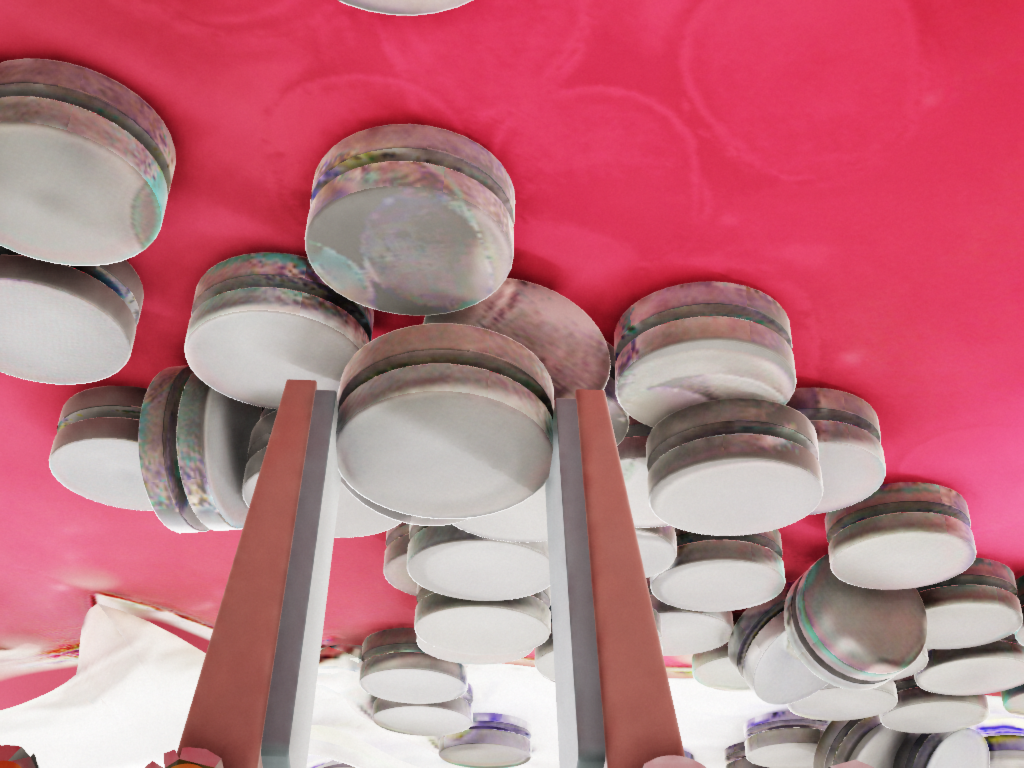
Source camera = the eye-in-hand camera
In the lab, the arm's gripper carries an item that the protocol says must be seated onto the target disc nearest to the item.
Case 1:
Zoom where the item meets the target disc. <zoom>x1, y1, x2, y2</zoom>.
<zoom>200, 140, 760, 700</zoom>
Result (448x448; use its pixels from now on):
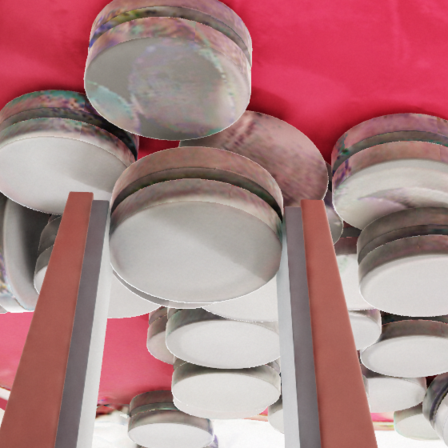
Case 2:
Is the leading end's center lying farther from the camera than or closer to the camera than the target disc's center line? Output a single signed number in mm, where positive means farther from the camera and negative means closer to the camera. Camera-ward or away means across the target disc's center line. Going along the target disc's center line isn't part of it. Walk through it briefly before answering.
Leading end at x=197, y=202, target disc at x=167, y=92
Gap along the axis ≈ 20.4 mm
Pushed straight on, it lands at x=203, y=117
Its miss has a component of 21.9 px farther from the camera
Scale that way ≈ 3.03 px/mm
Offset = 21.9 / 3.03 = 7.2 mm
=> 7.2
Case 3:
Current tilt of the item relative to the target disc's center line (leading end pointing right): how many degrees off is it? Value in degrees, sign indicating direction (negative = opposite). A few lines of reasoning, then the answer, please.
Leading end at x=197, y=202
10 mm back along its center line: x=195, y=243
If it were straight, that would be at x=195, y=246
The difference has a component of 0.5 px right
At about 5.33 px/mm, that's 0.5 / 5.33 = 0.1 mm
Its back end leans asin(0.1 / 10) = 1° that way, so its leading end points left
=> -1
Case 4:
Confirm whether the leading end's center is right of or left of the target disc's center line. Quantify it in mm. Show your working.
Leading end at x=197, y=202, target disc at x=167, y=92
Gap along the axis ≈ 20.4 mm
Pushed straight on, it lands at x=203, y=117
Its miss has a component of 37.6 px right
Scale that way ≈ 4.97 px/mm
Offset = 37.6 / 4.97 = 7.6 mm
=> Right, 7.6 mm
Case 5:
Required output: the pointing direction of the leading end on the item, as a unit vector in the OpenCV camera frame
[0.00, -0.78, 0.63]
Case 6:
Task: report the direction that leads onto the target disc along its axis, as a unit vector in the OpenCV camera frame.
[0.03, -0.84, 0.54]
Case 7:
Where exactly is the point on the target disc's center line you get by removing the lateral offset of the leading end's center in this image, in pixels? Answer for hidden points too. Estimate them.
x=159, y=178
